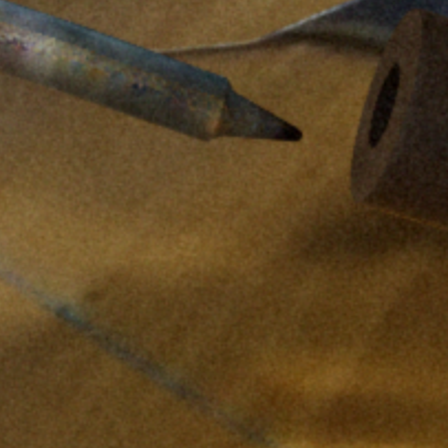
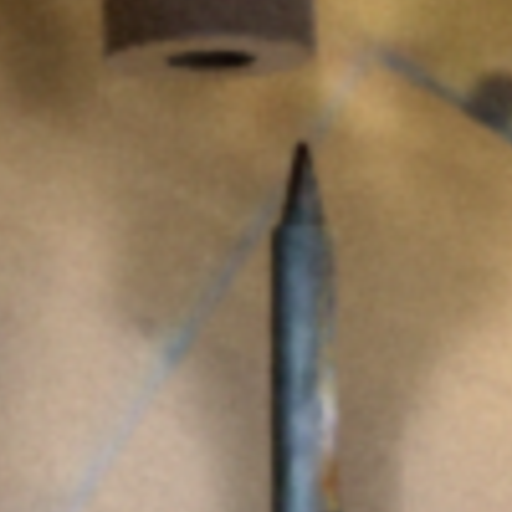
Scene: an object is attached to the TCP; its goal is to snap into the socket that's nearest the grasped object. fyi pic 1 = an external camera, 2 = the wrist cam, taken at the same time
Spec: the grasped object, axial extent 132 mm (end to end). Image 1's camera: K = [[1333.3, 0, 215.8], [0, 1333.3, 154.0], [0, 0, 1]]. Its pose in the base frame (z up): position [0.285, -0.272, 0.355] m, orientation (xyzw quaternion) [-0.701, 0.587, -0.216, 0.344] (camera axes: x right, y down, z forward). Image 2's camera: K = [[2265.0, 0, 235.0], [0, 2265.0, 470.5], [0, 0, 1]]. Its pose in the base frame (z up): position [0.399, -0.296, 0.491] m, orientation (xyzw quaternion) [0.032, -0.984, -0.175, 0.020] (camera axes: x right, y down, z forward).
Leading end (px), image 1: (302, 136)
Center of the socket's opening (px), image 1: (384, 105)
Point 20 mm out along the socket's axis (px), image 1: (203, 51)
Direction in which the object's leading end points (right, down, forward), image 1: [0.95, 0.28, 0.11]
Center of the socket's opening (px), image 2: (209, 60)
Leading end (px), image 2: (301, 141)
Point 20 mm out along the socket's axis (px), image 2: (217, 257)
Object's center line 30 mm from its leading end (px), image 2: (313, 438)
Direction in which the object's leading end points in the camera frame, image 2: [-0.04, -1.00, 0.03]
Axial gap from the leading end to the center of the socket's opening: 8.6 mm
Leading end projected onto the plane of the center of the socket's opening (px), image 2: (297, 56)
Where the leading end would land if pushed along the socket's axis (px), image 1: (383, 160)
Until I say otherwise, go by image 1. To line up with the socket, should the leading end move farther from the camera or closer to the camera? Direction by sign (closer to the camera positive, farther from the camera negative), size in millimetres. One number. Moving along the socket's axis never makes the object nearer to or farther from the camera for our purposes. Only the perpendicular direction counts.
-7.0
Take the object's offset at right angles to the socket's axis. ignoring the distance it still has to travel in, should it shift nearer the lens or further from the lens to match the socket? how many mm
further from the lens, 7.0 mm
